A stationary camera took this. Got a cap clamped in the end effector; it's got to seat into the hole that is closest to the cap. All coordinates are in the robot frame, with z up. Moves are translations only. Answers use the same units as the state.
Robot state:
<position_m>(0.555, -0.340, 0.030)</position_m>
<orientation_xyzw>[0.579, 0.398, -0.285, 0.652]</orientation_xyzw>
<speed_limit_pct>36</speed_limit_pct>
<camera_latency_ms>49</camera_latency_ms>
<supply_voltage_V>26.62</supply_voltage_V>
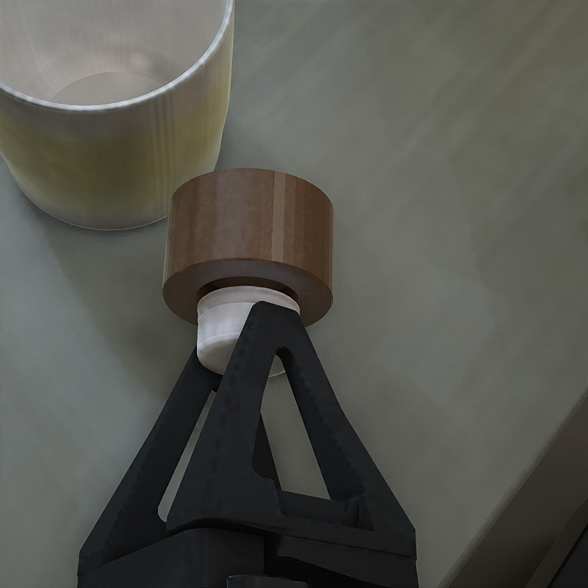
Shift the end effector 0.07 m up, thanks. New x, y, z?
(0.555, -0.340, 0.100)
